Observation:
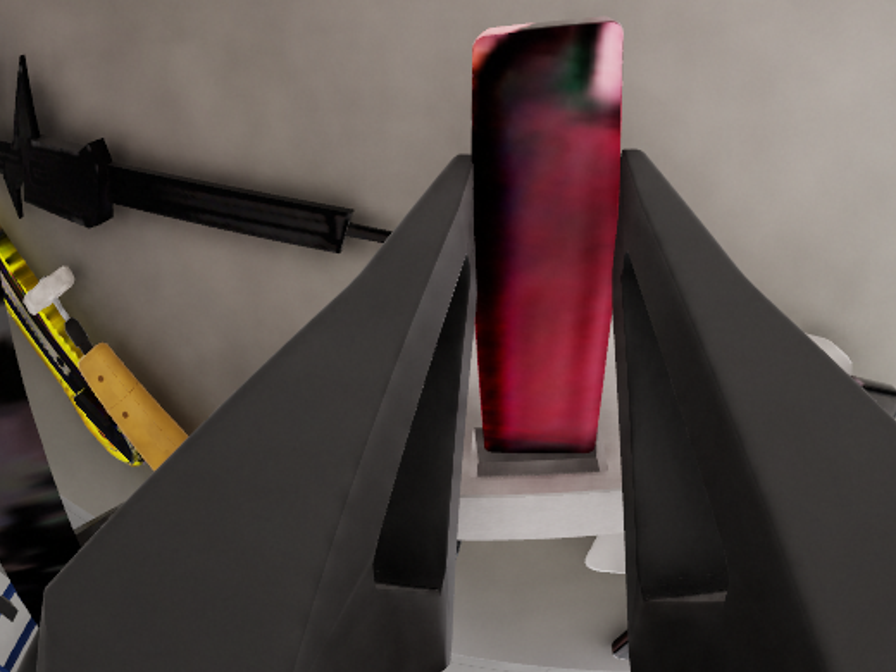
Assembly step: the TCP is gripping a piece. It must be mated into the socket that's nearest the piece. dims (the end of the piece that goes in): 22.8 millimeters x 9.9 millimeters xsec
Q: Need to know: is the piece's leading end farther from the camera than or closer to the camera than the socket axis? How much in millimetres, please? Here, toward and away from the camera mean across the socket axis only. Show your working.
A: Leading end at (539, 438), socket at (537, 449)
Gap along the axis ≈ 3.3 mm
Pushed straight in, it lands at (539, 449)
Its miss has a component of 0.6 px farther from the camera
Scale that way ≈ 3.14 px/mm
Offset = 0.6 / 3.14 = 0.2 mm
Answer: farther, 0.2 mm
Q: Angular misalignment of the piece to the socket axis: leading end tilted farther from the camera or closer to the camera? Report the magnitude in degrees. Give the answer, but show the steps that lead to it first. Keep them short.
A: Leading end at (539, 438)
50 mm back along its center line: (539, 226)
If it were straight, that would be at (532, 213)
The difference has a component of 10.6 px closer to the camera
At about 2.04 px/mm, that's 10.6 / 2.04 = 5.2 mm
Its tail end leans asin(5.2 / 50) = 6° that way, so its leading end points farther from the camera
Answer: farther, 6°
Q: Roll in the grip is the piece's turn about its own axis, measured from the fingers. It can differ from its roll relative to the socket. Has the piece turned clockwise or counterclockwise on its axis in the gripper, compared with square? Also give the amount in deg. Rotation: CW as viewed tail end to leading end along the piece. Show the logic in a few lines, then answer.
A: Across its leading end, its midline runs from (486, 437) to (592, 437)
Square in the fingers, that would run from (486, 436) to (592, 437)
So it's rolled about 0°
Answer: 0°
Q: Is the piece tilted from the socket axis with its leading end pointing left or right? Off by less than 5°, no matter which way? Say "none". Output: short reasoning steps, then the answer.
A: Leading end at (539, 438)
50 mm back along its center line: (539, 226)
If it were straight, that would be at (532, 213)
The difference has a component of 5.6 px right
At about 6.09 px/mm, that's 5.6 / 6.09 = 0.9 mm
Its tail end leans asin(0.9 / 50) = 1° that way, so its leading end points left
Answer: none
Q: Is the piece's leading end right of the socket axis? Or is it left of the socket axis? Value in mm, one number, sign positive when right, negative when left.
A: 0.5
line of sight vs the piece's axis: 41°
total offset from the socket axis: 0.5 mm
